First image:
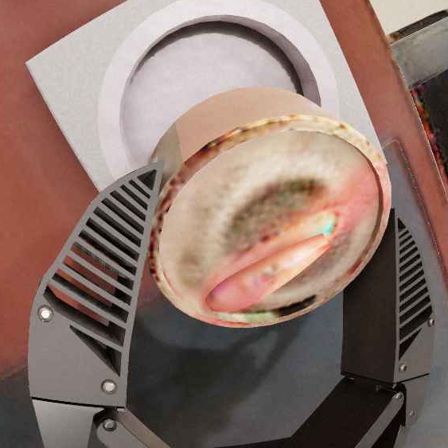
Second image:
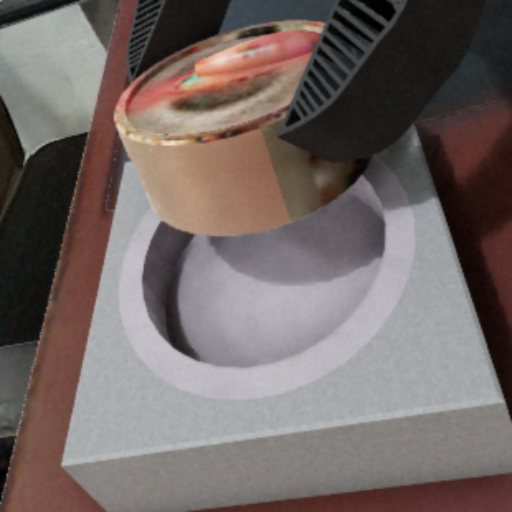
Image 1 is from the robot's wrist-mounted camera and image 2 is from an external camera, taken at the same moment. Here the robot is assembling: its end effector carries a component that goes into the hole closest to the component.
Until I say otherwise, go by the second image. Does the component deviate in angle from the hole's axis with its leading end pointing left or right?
Left
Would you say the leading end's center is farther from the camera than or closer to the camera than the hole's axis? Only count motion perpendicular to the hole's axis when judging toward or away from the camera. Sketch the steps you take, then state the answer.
The second image: leading end at [259, 159], hole at [257, 241]
The first image: leading end at [250, 188], hole at [224, 120]
Let g be the gap along the axis, d the offset away from the second image's camera, and s the offset to the right in the second image
s ≈ 12.4 mm
In the second image it looks 22.1 mm out along the axis: 0.68 g + 0.73 d - 0.03 s = 22.1
In the first image it looks 22.7 mm out along the axis: 0.21 g + 0.98 d - 0.06 s = 22.7
Solving: g = 9.6 mm, d = 21.9 mm
So: Farther
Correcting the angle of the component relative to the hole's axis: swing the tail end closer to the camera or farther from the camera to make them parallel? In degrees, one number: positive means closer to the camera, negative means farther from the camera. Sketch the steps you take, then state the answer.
If it were straight, the component would be seen about 49° from end-on
It's seen about 60° from end-on
Its tail end leans 60 - 49 = 11° farther from the camera, so its leading end points closer to the camera
So: 11
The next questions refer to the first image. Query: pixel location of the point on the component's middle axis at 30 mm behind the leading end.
[278, 237]
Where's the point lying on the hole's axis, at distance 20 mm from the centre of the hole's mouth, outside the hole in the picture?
[235, 128]
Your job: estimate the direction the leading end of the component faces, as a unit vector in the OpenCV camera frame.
[-0.32, -0.39, 0.86]
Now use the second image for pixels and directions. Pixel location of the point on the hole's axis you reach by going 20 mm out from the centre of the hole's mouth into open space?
[234, 198]
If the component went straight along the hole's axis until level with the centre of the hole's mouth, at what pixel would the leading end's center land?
[269, 178]
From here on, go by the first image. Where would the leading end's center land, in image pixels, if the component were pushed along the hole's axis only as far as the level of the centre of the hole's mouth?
[244, 181]
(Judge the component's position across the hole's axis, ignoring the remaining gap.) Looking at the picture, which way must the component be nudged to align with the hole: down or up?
Up
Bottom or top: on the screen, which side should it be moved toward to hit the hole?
top
